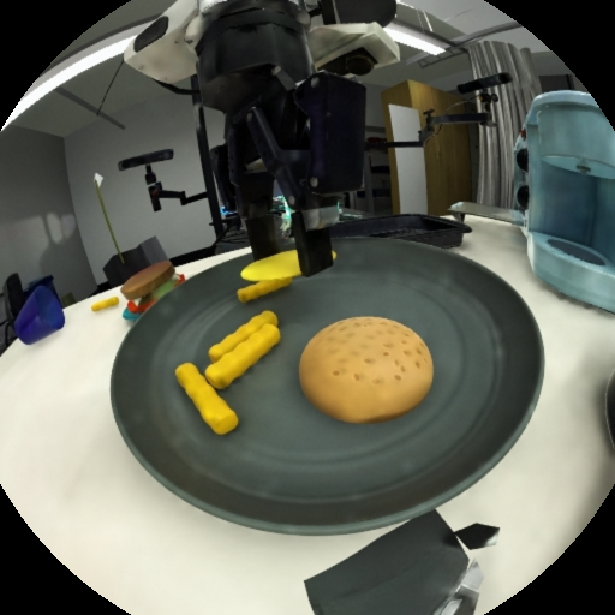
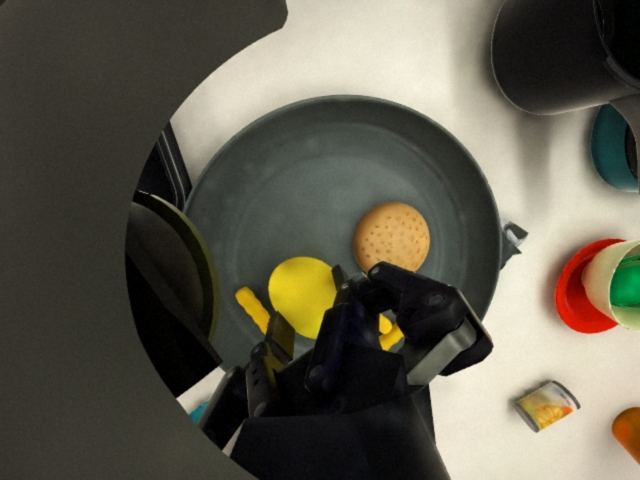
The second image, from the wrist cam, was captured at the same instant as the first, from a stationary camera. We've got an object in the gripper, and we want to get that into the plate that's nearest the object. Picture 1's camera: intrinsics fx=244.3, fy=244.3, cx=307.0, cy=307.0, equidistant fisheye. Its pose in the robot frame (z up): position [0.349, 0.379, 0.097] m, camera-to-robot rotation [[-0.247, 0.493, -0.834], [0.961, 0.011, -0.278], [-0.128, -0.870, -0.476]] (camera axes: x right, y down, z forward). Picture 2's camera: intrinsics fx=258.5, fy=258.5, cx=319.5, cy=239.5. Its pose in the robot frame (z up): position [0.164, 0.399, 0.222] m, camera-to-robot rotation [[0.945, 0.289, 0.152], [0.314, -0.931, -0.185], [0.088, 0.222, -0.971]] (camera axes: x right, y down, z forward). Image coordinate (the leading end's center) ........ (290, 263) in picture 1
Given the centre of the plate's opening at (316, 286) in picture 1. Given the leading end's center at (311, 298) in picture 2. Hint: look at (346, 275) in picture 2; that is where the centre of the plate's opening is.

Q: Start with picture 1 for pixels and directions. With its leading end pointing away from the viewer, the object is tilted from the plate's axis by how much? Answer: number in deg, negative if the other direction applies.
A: -1
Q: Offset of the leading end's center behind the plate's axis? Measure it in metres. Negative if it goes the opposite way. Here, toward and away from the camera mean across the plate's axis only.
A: 0.027
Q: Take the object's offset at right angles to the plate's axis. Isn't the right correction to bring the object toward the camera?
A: Yes
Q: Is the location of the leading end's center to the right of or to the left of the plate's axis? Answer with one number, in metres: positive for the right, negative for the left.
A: -0.014
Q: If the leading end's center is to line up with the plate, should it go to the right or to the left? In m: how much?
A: right, 0.014 m
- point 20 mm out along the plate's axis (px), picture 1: (312, 254)
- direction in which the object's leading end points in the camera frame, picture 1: [0.12, 0.88, 0.45]
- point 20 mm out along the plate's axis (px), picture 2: (351, 285)
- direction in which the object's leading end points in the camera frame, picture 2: [-0.06, -0.21, 0.97]
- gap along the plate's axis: 0.008 m
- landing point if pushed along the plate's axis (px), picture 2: (311, 293)
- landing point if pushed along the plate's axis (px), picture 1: (292, 274)
